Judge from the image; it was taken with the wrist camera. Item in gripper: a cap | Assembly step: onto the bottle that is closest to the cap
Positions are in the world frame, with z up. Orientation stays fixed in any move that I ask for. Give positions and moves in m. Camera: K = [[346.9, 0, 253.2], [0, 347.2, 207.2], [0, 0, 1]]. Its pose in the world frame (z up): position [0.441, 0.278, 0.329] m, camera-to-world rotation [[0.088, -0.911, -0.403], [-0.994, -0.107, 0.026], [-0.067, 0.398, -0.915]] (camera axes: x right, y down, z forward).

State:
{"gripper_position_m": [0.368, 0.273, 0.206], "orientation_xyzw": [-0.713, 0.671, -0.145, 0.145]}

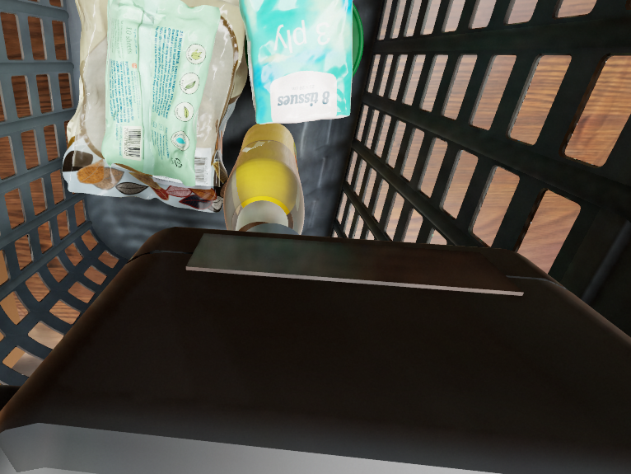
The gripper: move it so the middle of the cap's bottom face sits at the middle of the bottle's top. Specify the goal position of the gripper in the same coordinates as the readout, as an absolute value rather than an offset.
[0.365, 0.278, 0.195]
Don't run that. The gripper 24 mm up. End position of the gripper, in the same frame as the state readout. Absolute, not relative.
[0.368, 0.273, 0.230]
